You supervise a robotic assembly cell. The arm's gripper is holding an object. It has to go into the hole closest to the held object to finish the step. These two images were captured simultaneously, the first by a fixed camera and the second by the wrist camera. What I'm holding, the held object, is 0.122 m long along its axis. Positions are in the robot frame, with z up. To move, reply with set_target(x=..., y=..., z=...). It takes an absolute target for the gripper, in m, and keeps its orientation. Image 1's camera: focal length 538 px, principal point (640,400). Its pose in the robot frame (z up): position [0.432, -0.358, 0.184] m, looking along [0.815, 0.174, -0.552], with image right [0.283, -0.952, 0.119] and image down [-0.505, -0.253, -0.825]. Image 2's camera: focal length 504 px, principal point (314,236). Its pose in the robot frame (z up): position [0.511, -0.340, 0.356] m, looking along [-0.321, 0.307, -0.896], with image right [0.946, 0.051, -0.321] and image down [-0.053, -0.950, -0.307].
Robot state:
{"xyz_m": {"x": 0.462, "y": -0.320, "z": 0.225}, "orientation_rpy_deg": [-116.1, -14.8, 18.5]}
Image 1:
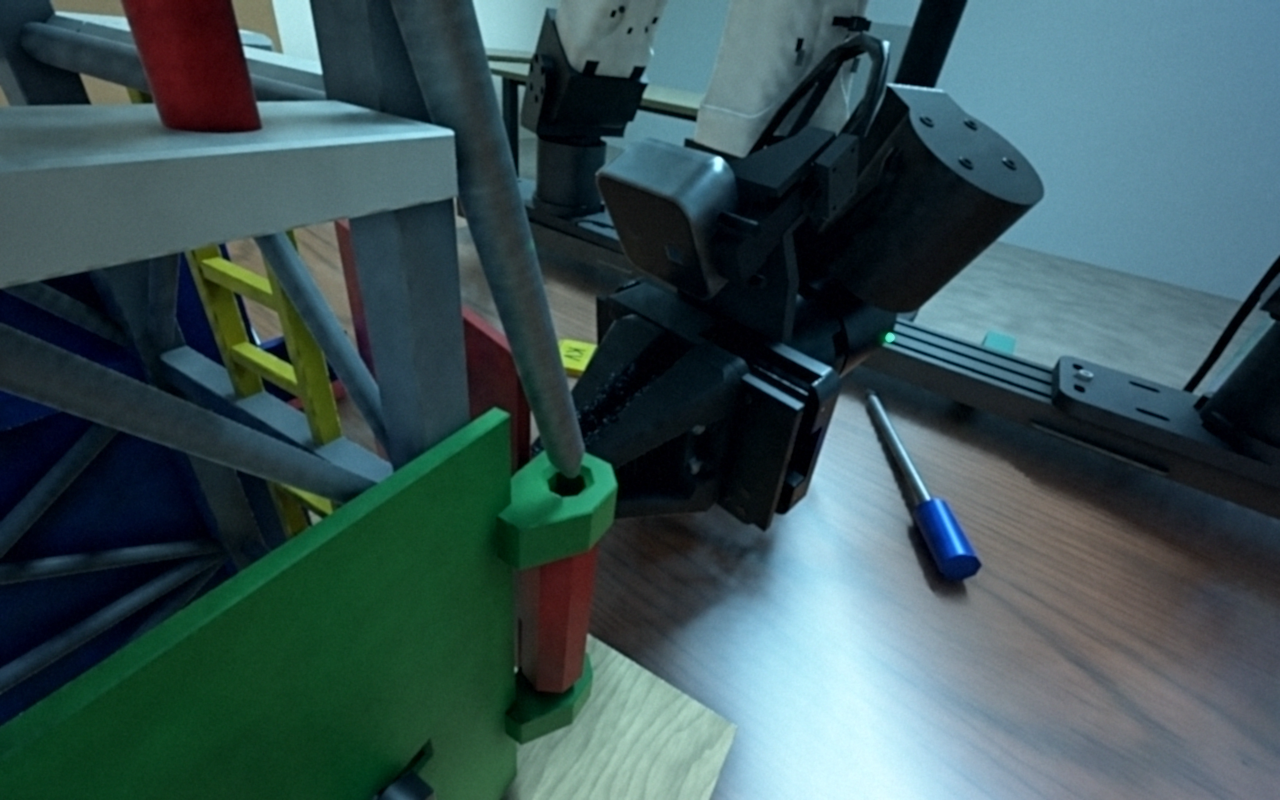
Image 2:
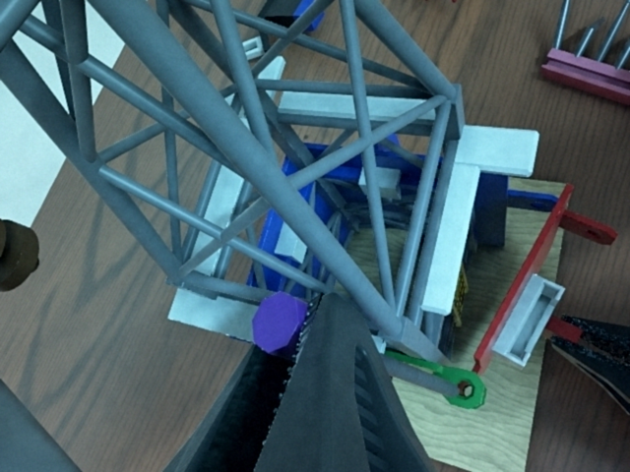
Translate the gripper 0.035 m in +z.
set_target(x=0.462, y=-0.320, z=0.260)
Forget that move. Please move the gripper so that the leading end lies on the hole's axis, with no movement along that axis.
set_target(x=0.465, y=-0.318, z=0.225)
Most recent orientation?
[-116.1, -14.8, 18.5]
